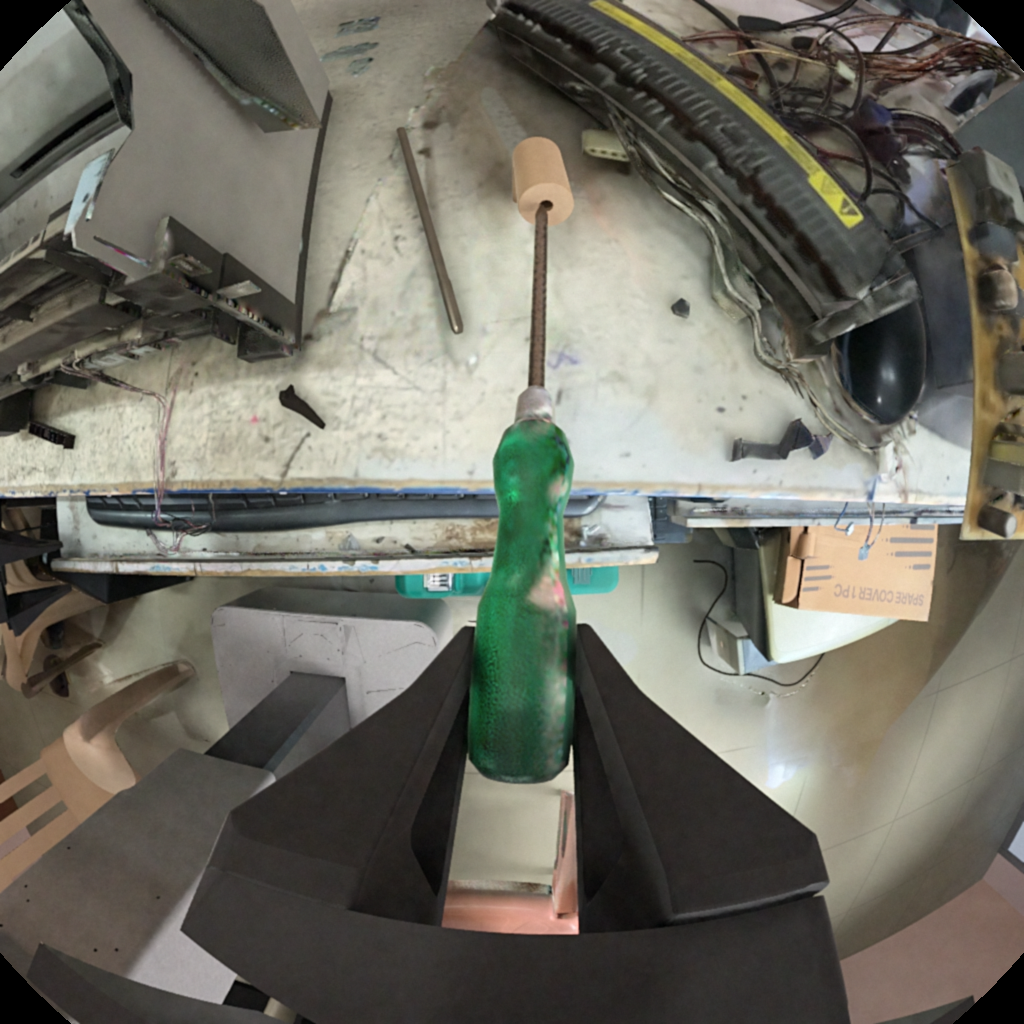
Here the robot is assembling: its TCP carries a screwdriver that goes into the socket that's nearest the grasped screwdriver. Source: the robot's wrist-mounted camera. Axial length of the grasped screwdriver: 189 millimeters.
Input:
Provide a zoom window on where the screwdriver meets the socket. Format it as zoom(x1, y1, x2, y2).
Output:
zoom(500, 180, 600, 280)
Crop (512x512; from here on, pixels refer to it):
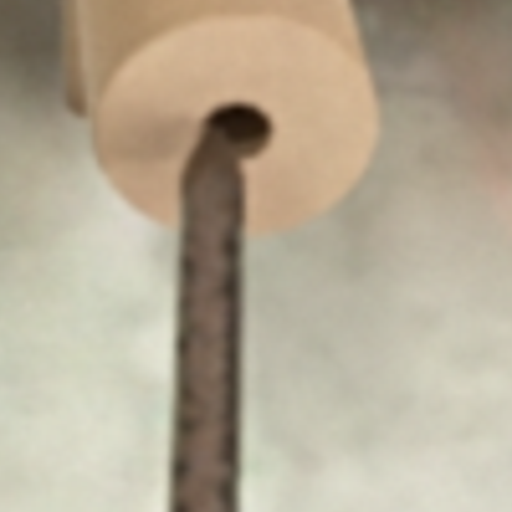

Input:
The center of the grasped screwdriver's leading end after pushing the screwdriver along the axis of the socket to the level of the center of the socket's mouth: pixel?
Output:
x=212, y=128

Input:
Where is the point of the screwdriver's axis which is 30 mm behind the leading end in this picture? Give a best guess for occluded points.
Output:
x=208, y=370

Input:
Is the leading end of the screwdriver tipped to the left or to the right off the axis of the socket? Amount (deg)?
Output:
Right, 5.8 degrees

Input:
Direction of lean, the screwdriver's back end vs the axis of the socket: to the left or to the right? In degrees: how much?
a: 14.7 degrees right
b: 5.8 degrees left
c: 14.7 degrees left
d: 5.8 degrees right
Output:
b

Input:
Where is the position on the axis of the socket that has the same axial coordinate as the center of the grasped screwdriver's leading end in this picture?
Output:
x=236, y=138

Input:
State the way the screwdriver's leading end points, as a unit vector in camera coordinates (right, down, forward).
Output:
[0.05, -0.95, 0.31]

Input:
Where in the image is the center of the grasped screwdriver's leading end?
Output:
x=213, y=133

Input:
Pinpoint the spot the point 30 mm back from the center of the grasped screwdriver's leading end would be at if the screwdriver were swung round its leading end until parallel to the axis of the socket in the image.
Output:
x=252, y=365

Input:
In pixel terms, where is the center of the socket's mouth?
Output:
x=235, y=132
